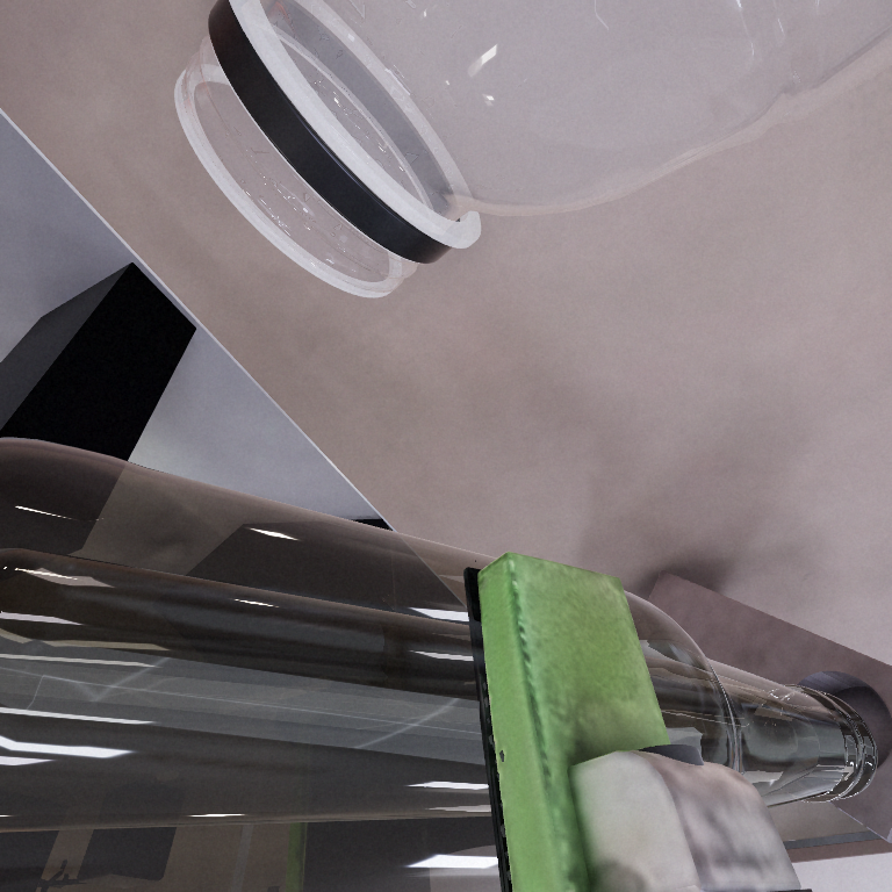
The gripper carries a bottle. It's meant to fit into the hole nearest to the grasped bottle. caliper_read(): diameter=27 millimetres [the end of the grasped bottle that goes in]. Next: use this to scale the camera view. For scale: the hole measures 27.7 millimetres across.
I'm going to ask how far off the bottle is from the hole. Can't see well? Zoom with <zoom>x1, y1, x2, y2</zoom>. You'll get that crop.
<zoom>582, 582, 892, 892</zoom>
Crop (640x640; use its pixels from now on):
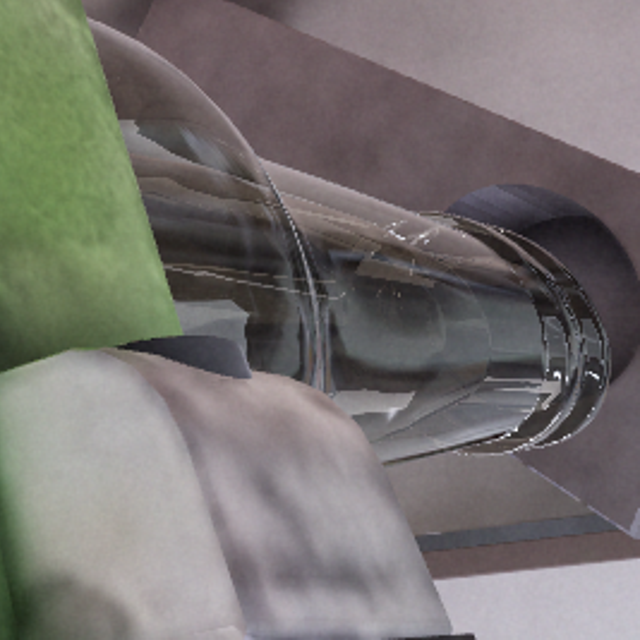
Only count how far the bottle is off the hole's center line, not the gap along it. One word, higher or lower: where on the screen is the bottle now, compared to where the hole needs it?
lower
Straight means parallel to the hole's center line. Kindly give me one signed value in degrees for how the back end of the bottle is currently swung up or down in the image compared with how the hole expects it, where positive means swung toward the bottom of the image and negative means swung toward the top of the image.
+8°
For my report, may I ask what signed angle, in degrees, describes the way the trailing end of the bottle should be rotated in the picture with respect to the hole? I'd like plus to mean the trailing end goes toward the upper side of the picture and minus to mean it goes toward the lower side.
+8°
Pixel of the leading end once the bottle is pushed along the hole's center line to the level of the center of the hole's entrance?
[539, 347]
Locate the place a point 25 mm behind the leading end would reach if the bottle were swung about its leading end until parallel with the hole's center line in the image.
[396, 291]
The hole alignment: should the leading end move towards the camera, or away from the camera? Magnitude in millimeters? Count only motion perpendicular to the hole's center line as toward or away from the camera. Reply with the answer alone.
3.4 mm away
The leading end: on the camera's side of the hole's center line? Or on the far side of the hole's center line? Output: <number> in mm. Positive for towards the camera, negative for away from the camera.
+3.4
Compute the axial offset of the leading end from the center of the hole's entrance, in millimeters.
10.3
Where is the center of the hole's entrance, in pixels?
[524, 288]
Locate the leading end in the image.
[501, 332]
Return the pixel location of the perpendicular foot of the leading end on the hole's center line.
[486, 271]
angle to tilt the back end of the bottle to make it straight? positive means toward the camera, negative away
-3°
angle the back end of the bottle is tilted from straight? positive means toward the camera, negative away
+3°
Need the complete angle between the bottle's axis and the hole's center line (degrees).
8
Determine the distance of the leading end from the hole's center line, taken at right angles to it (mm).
7.3
